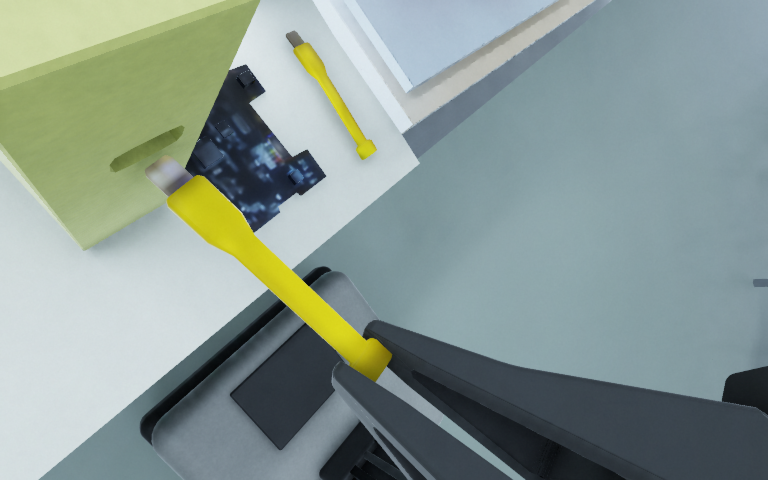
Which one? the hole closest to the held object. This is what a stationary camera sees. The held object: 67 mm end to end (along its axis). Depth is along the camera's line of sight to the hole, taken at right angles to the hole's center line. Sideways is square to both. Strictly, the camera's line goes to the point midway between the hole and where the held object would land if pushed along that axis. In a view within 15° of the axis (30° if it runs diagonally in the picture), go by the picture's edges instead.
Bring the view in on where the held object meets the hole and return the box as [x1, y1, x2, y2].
[90, 100, 350, 360]
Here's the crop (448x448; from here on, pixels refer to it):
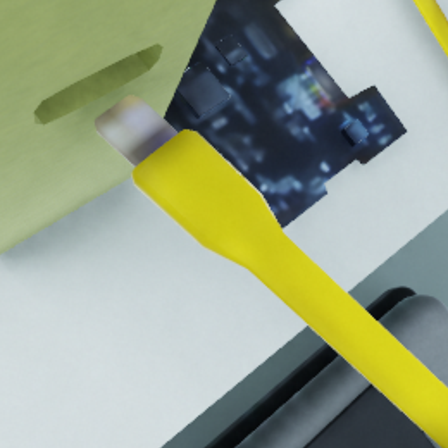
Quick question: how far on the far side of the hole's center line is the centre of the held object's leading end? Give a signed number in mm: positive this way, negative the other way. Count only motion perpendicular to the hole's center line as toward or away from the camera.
3
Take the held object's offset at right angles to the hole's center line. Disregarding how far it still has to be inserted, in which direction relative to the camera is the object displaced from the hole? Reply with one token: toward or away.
away
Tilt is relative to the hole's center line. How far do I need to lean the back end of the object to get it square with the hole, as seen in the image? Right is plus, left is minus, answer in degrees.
-8°
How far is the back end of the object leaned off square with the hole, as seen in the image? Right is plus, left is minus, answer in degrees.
8°
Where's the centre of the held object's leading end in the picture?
(112, 108)
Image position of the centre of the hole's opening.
(100, 84)
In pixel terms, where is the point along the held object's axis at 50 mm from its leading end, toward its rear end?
(412, 387)
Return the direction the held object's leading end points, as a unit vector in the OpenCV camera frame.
[-0.68, -0.70, -0.21]
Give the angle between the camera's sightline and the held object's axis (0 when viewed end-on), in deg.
75°
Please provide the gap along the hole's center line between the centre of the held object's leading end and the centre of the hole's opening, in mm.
2 mm
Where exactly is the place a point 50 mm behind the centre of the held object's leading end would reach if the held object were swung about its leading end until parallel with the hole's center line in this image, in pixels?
(367, 422)
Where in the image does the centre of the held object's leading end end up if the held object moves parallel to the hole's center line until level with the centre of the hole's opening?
(100, 93)
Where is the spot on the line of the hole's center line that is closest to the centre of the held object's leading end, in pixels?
(113, 100)
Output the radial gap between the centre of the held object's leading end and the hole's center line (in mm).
3 mm
